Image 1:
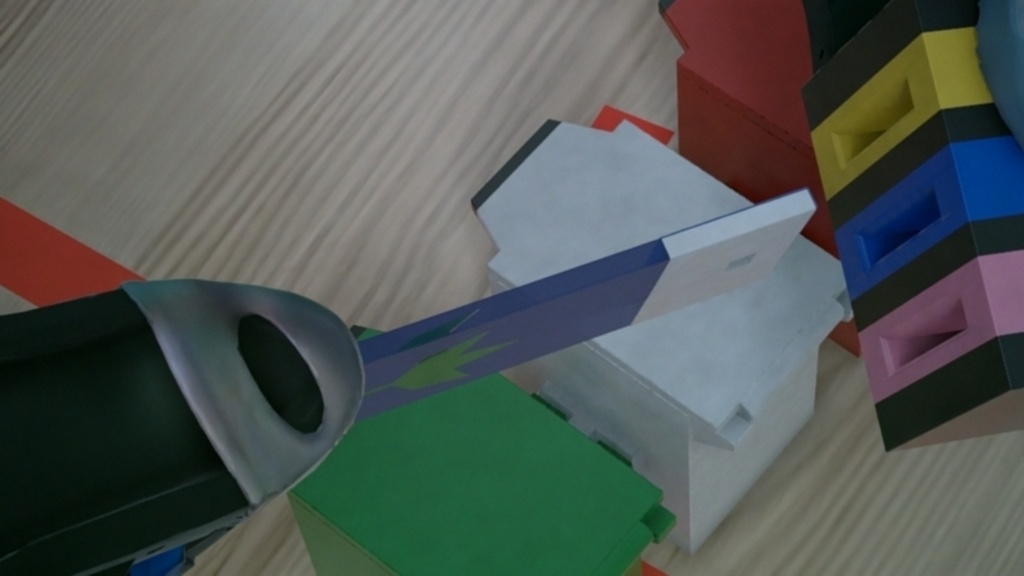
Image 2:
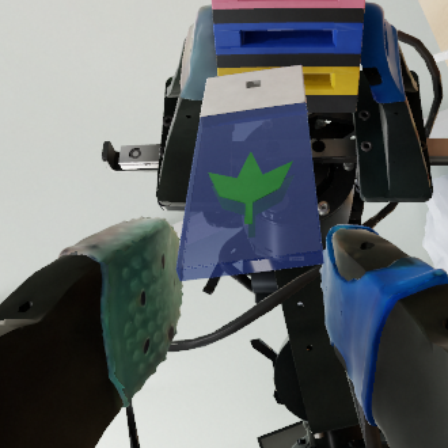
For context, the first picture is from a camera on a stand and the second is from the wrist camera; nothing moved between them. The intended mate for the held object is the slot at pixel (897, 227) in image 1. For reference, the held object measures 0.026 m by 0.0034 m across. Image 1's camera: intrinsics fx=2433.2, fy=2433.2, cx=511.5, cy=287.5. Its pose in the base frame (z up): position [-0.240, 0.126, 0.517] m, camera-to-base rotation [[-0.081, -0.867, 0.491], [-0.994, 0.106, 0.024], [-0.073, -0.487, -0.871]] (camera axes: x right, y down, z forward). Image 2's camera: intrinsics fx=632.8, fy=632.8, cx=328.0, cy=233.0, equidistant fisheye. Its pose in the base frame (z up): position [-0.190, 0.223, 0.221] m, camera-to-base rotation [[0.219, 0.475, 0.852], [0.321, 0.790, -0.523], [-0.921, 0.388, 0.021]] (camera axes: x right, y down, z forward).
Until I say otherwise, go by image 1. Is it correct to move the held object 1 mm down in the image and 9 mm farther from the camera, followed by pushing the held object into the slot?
Not yet. Swing the held object's back end 10° up in the image, pivoting on its leading end. Turn it 7° clockwise, as seen from its back end. Then make that move, and slide it straight in.
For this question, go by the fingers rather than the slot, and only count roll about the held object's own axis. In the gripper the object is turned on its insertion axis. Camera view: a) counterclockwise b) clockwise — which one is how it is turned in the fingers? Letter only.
a
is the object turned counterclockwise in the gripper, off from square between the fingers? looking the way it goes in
yes
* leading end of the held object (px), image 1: (787,233)
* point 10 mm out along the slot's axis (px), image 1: (833,236)
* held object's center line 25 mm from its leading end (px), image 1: (624,290)
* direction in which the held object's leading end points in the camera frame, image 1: [0.91, -0.31, 0.28]
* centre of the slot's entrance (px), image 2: (288,38)
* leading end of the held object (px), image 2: (255,76)
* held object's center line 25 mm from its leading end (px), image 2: (253,121)
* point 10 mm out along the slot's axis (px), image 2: (288,56)
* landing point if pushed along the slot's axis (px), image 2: (258,36)
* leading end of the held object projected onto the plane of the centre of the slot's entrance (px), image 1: (923,214)
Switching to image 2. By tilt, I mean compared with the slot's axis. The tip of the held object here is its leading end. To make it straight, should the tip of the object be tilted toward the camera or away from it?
The tip should be tilted 10° toward the camera.
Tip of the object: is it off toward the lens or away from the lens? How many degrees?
Away from the lens, 10°
